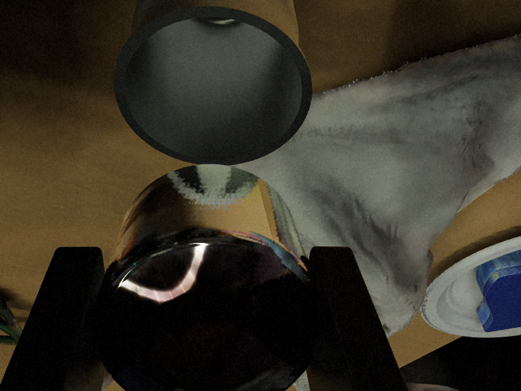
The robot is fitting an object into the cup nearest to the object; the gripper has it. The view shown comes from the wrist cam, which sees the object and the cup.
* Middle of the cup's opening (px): (214, 97)
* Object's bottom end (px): (209, 245)
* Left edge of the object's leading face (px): (120, 243)
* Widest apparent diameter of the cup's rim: 178 px
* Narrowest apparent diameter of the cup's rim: 141 px
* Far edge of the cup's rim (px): (212, 158)
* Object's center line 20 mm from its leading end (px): (209, 299)
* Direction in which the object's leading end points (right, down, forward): [-0.09, -0.39, 0.92]
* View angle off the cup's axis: 39°
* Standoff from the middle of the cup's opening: 55 mm
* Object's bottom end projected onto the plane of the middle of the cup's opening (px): (215, 86)
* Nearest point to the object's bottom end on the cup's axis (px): (208, 255)
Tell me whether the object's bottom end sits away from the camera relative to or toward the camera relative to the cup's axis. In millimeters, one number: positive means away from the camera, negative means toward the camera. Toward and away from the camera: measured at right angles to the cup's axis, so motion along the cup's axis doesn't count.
-4
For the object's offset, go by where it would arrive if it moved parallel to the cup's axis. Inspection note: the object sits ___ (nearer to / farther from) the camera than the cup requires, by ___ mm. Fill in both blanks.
Nearer to, 4 mm
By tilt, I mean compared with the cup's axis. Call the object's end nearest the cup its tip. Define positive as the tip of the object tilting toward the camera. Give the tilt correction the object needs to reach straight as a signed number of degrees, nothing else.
27
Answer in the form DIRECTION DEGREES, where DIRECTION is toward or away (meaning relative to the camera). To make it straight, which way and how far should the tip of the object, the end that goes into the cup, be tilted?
toward 27
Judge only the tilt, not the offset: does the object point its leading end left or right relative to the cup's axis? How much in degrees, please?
1° left
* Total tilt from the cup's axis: 27°
